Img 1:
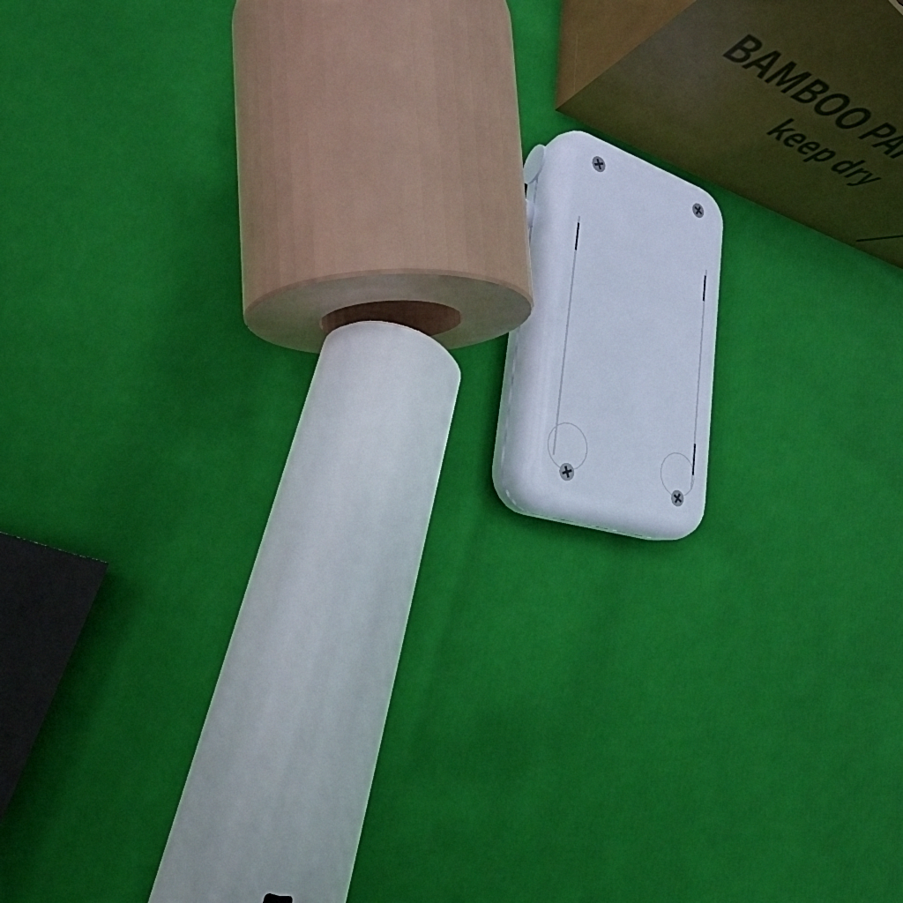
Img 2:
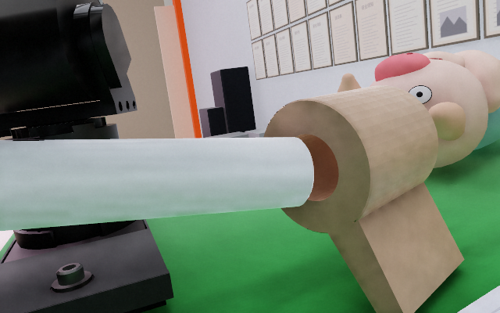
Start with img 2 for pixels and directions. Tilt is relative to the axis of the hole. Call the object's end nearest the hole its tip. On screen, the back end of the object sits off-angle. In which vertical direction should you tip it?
Down
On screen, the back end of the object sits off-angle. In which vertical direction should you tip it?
Down
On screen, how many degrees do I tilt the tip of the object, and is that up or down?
15°, up
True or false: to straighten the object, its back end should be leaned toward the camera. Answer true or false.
true
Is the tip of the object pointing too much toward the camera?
Yes
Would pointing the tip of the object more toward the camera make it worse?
Yes
